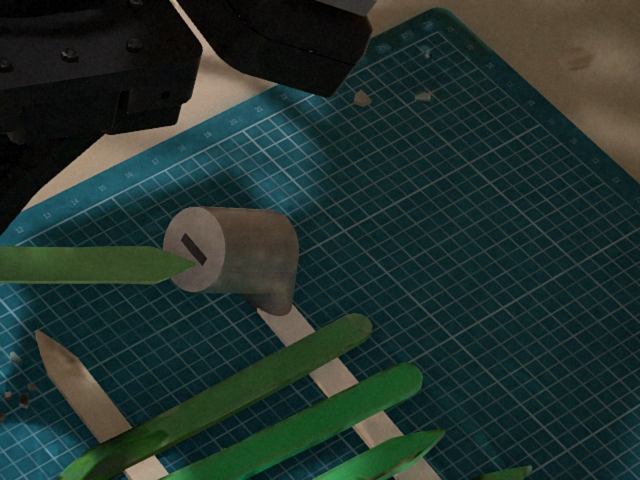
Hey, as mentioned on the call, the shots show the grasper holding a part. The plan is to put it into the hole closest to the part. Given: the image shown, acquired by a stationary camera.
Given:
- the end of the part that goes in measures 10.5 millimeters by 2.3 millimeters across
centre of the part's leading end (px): (193, 265)
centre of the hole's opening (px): (193, 249)
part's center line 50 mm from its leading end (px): (41, 263)
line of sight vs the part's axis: 54°
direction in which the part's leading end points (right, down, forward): [0.77, 0.01, 0.63]
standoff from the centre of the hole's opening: 1.8 mm
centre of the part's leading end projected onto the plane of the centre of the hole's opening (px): (198, 265)
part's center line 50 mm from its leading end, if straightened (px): (63, 262)
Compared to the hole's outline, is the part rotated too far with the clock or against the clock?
with
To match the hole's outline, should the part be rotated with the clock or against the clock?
against
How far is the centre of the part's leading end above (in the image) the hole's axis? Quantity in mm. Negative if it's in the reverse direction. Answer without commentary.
-4.4
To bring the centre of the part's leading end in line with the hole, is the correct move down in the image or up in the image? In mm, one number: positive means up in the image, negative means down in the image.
4.4
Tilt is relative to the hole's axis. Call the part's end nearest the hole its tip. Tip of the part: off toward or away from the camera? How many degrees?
Toward, 11°
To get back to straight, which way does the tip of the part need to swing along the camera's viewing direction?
Away from the camera
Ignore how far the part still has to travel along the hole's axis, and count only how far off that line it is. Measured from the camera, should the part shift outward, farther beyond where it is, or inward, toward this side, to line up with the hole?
Outward
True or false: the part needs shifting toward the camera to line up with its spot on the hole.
False
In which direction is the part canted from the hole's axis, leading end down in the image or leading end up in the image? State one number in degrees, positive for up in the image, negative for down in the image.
1
